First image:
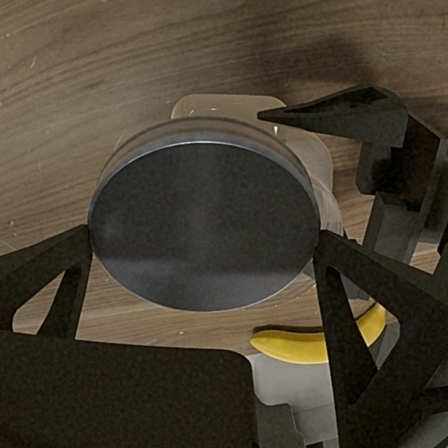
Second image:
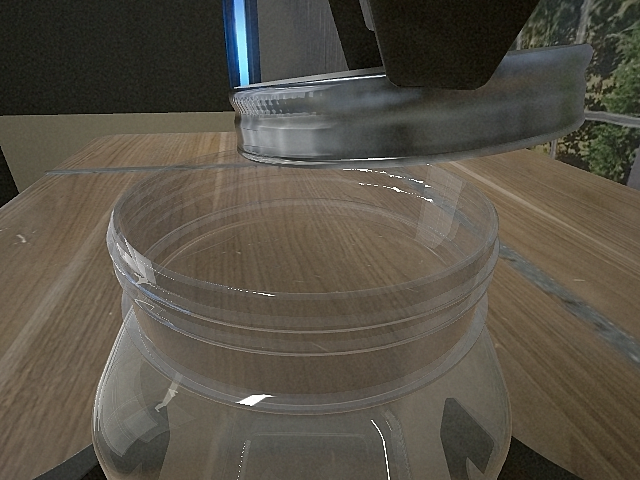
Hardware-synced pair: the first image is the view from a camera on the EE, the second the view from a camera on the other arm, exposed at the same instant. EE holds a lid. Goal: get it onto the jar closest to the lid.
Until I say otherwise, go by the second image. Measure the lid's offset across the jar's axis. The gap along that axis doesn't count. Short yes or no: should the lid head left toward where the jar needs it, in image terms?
Yes

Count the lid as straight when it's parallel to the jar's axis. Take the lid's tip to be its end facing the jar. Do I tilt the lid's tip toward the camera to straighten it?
No.

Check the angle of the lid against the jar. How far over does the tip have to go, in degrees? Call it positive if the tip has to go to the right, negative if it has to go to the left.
-8°

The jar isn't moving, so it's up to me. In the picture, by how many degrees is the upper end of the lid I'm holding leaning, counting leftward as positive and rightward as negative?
8°

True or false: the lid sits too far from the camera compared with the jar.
True

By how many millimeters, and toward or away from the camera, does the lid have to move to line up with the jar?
29 mm toward the camera.

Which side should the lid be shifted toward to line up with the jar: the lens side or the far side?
the lens side
